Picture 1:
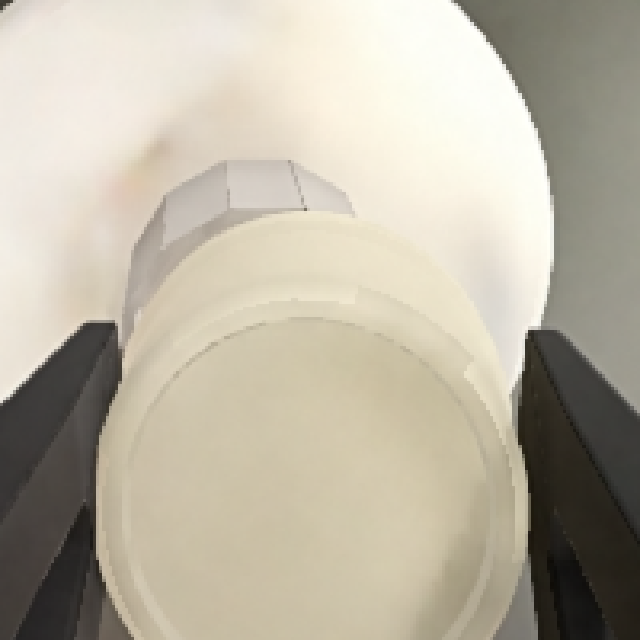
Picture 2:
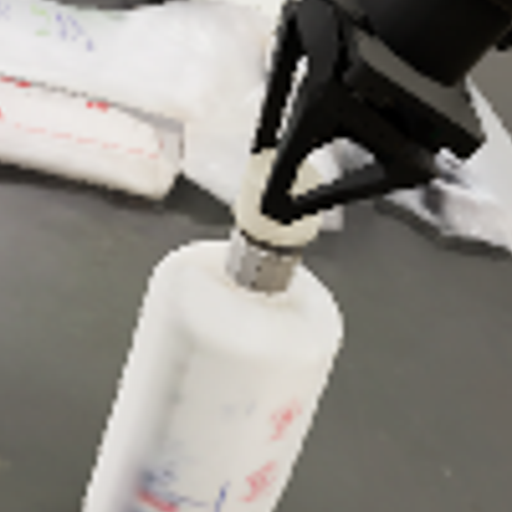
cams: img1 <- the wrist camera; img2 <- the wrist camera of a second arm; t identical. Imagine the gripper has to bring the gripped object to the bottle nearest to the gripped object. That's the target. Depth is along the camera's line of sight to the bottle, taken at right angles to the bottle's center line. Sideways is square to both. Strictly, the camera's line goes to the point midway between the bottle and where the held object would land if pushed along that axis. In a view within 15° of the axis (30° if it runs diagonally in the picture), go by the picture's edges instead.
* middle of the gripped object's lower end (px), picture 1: (313, 402)
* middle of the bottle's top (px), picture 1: (264, 347)
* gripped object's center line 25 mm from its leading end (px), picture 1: (308, 510)
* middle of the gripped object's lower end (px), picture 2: (276, 218)
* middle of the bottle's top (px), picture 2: (268, 237)
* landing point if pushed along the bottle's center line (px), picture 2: (271, 233)
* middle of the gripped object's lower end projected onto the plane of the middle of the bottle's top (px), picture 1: (305, 366)
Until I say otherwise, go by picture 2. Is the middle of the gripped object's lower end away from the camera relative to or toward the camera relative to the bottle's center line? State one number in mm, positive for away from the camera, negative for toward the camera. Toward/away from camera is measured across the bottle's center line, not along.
+5
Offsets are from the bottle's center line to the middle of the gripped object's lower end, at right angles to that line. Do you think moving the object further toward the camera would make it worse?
No
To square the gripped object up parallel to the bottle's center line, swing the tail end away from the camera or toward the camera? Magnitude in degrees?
away, 9 degrees
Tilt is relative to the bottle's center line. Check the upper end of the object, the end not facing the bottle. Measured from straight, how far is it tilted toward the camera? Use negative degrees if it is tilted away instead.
9°
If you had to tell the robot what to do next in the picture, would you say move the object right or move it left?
I'd say move it left.
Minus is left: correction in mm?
-1 mm
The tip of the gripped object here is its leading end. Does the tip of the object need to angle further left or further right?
Further left
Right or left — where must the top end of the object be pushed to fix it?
It must be pushed to the right.
